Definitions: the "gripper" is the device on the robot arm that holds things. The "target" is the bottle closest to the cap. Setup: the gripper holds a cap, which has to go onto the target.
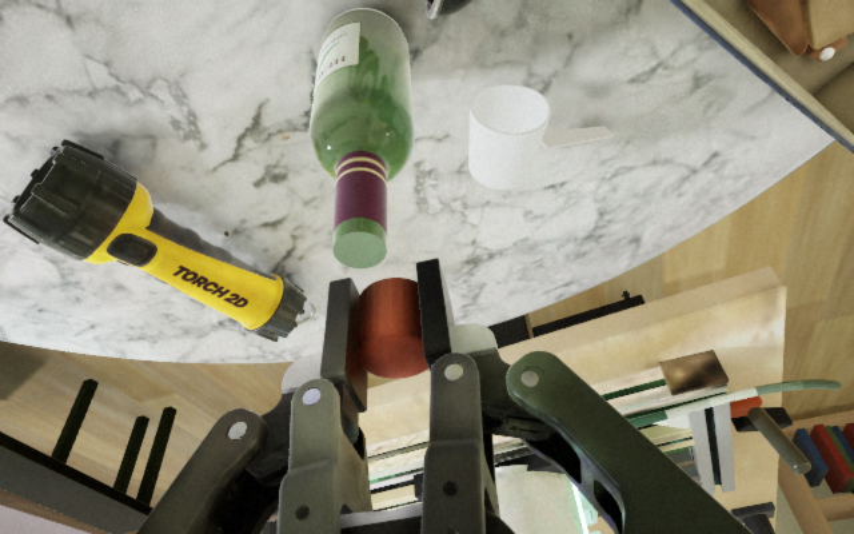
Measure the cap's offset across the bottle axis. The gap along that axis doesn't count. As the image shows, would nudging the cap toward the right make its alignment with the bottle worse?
Yes
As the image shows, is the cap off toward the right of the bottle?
Yes
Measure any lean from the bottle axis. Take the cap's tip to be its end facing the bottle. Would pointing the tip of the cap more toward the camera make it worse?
No
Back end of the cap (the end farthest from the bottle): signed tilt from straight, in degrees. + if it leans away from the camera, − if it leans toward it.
-3°
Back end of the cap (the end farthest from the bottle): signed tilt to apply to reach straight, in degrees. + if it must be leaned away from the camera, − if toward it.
3°
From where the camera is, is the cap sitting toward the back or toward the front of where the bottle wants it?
front
